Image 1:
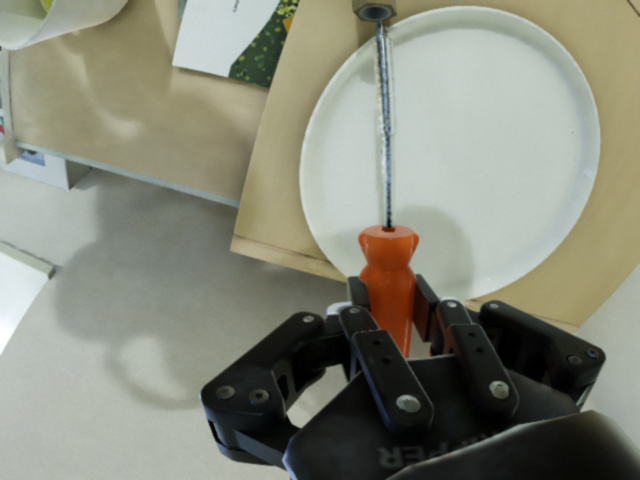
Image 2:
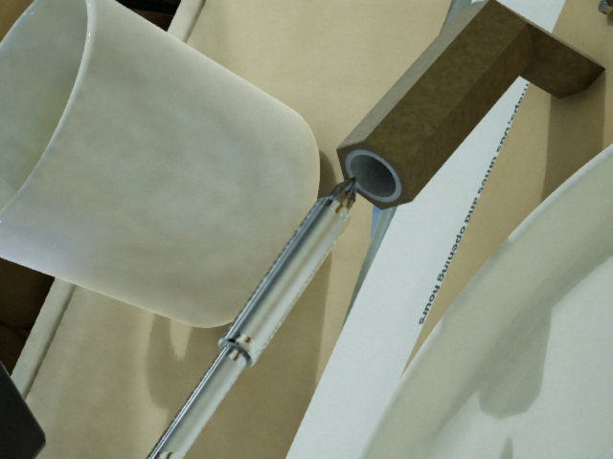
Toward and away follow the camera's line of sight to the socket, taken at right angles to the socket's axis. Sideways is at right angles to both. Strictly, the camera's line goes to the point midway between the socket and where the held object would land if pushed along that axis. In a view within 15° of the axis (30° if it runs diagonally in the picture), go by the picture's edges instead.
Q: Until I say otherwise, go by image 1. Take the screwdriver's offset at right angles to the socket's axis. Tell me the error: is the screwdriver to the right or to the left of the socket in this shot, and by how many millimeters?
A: To the right, 2 millimeters
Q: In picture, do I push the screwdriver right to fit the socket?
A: No
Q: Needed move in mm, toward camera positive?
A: -3 mm
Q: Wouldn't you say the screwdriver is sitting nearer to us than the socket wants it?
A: Yes
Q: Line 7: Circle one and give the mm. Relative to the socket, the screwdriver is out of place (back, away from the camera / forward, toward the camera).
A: Forward, toward the camera, 3 mm
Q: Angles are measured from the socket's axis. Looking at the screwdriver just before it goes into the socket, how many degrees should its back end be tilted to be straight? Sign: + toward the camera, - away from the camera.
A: +6°
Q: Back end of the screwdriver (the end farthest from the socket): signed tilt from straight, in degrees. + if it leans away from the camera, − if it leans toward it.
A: 6°
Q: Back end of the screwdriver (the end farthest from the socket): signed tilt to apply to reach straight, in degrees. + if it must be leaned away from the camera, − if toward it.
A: -6°
